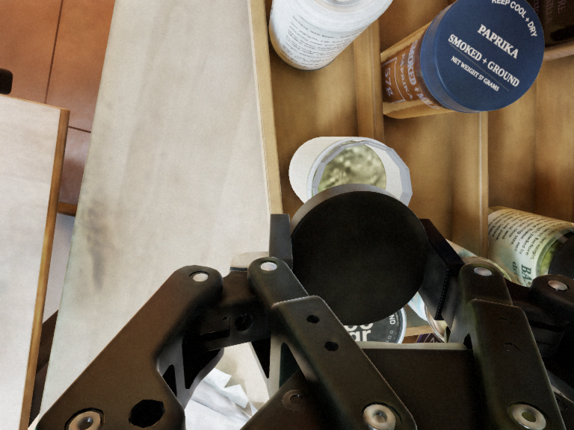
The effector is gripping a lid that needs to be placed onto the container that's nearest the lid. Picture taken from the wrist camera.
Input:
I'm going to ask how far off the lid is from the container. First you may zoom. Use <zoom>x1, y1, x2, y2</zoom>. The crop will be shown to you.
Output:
<zoom>240, 80, 560, 400</zoom>
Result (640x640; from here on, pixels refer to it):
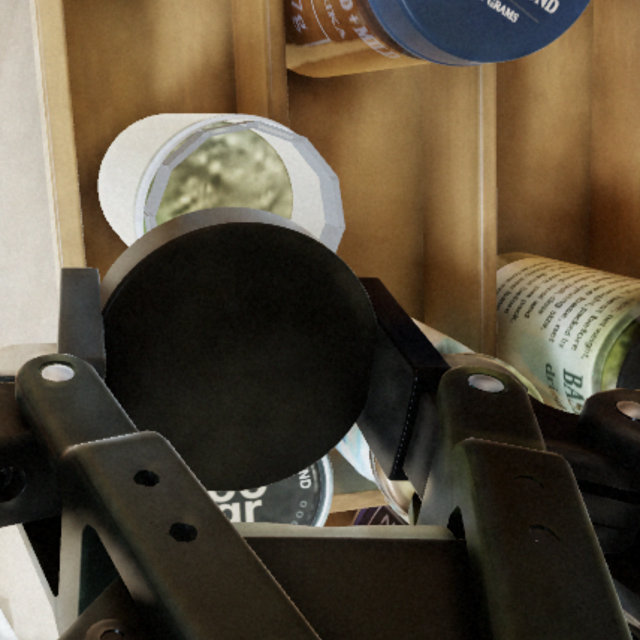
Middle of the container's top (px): (248, 222)
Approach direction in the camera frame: [-0.09, -0.18, 0.98]
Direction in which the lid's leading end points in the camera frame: [-0.05, -0.29, 0.96]
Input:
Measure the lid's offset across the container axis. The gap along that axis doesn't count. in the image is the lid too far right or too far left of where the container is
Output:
too far left
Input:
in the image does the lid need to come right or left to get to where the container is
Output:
right
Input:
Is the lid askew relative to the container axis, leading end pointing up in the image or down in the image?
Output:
Up
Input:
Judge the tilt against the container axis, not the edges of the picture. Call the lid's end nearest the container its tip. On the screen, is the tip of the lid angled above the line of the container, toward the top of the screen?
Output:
Yes
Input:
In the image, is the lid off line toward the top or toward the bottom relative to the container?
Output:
Toward the bottom
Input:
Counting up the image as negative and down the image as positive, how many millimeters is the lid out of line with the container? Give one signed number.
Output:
+17 mm
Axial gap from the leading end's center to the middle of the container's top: 0.034 m
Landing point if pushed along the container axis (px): (186, 299)
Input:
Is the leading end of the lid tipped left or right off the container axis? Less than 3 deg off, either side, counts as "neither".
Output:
neither
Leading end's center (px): (221, 338)
